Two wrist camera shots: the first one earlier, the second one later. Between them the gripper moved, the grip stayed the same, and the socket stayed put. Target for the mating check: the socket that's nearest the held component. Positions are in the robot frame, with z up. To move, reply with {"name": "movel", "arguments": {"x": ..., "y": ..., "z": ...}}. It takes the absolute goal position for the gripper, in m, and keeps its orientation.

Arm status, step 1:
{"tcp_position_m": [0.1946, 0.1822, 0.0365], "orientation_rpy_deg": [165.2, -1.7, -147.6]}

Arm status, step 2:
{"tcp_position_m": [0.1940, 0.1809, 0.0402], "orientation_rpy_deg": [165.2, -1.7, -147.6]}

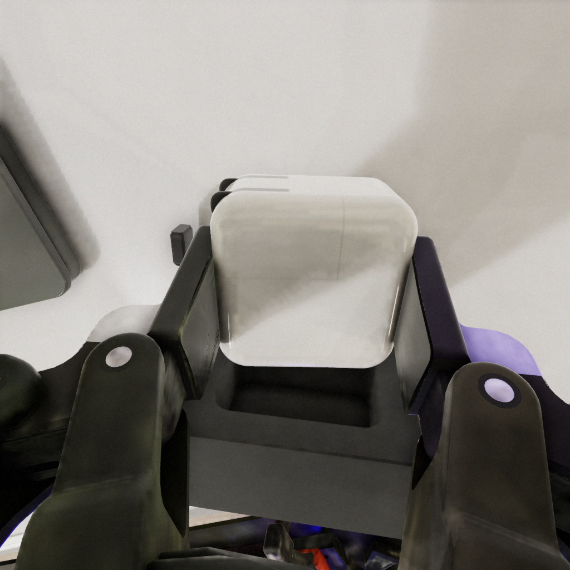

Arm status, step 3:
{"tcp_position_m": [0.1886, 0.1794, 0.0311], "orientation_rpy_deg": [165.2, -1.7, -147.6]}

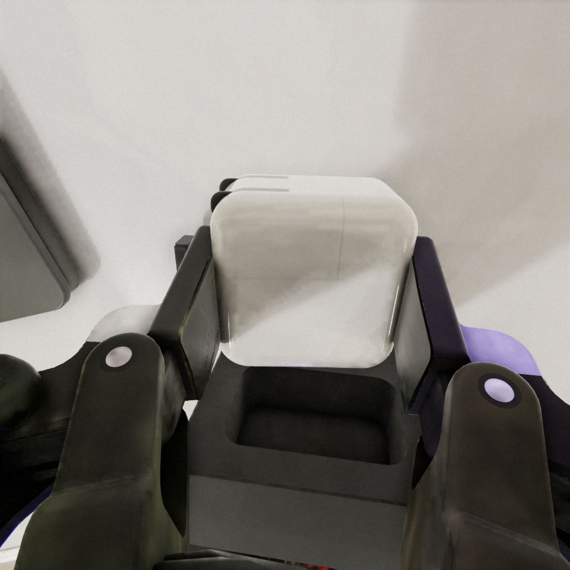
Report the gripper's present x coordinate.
0.1886 m

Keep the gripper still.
{"name": "movel", "arguments": {"x": 0.1886, "y": 0.1794, "z": 0.0311}}
